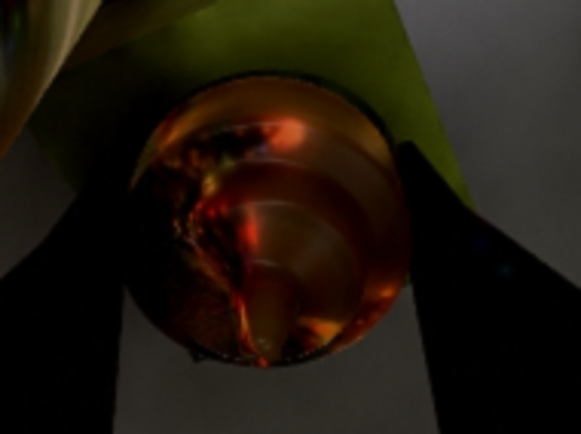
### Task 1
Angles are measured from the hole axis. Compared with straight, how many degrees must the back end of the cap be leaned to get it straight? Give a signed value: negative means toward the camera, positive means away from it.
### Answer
+4.8°
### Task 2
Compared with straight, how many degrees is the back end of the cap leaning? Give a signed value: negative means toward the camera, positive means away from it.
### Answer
-4.8°
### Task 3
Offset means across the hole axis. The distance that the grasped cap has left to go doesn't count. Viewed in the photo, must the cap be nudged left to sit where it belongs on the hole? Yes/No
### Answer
No
